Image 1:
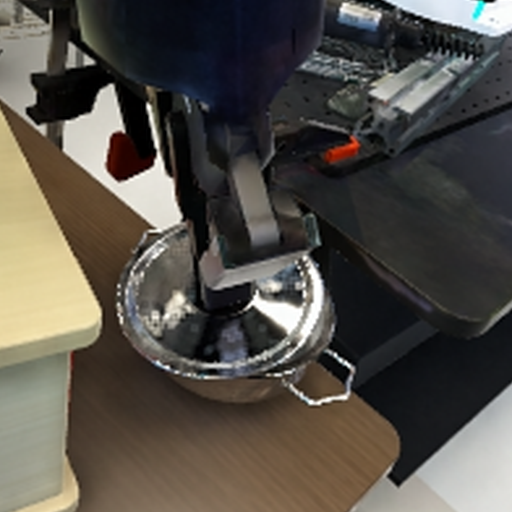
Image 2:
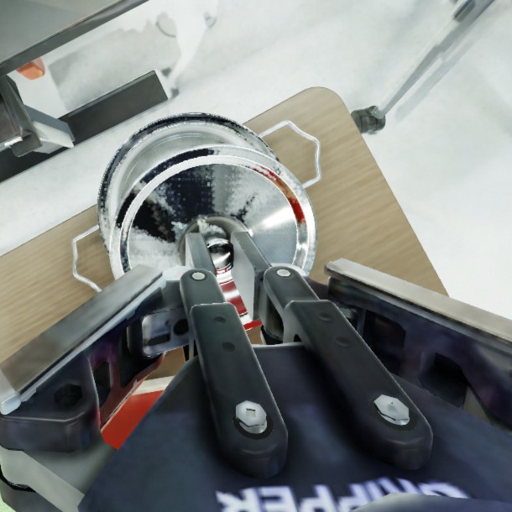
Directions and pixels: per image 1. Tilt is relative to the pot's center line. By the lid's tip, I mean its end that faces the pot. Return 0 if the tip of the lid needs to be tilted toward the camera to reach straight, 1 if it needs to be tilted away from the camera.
0
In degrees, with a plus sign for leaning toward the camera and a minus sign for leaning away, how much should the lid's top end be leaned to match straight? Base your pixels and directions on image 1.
-11°
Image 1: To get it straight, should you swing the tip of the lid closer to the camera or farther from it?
closer
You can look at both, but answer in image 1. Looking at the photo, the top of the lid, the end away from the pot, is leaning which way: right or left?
left
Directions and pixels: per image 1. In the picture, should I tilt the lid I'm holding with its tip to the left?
Yes
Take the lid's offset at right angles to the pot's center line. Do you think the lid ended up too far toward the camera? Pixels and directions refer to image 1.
Yes
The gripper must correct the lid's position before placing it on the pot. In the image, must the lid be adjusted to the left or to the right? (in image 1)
To the right
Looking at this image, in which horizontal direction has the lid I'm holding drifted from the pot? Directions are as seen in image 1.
To the left.
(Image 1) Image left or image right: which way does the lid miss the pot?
Image left
